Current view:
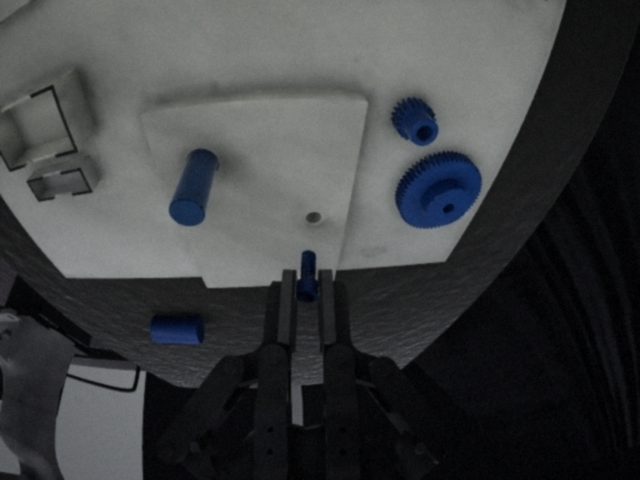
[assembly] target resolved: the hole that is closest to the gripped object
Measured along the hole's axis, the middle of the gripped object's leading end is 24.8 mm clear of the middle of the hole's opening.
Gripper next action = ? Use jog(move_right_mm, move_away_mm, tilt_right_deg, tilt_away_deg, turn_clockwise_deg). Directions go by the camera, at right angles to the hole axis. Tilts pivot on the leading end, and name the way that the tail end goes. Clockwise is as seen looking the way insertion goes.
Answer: jog(5.5, -1.9, 7, 2, 0)
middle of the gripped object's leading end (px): (308, 254)
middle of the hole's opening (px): (313, 217)
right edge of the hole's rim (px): (321, 216)
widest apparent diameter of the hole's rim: 15 px
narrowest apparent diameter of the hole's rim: 10 px
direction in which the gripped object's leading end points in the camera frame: [0.01, -0.75, 0.66]
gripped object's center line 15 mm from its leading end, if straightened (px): (311, 277)
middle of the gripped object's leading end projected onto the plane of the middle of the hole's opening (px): (304, 221)
